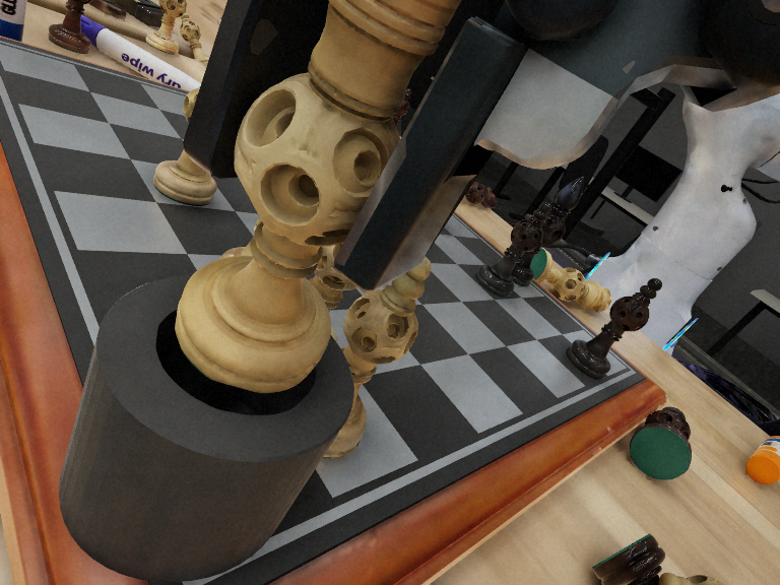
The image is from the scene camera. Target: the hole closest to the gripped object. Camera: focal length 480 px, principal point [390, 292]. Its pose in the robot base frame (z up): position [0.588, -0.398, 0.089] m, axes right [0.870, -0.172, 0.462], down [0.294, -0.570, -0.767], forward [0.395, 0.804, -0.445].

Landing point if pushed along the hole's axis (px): [243, 353]
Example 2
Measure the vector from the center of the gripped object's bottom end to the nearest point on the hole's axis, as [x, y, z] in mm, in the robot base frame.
[-0.4, 0.3, 0.0]
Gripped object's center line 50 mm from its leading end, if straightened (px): [351, 118]
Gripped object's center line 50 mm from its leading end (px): [336, 135]
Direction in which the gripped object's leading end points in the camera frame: [-0.43, 0.65, 0.63]
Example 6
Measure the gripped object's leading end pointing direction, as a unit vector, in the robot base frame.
[0.06, 0.21, -0.98]
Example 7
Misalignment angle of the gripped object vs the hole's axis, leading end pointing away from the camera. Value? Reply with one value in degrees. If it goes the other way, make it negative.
+13
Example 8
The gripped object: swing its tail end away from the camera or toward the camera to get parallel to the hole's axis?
Away
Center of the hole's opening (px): [241, 351]
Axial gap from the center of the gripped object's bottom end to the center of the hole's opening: 6.1 mm
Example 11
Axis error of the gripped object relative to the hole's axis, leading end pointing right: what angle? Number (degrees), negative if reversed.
+1
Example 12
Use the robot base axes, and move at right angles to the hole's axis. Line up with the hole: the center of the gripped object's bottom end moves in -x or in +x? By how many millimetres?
-x, 0.4 mm
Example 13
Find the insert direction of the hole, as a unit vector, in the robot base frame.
[0.00, 0.00, -1.00]
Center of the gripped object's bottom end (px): [252, 332]
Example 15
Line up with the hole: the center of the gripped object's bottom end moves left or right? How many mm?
Left, 0.4 mm
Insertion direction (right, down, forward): [-0.46, 0.77, 0.44]
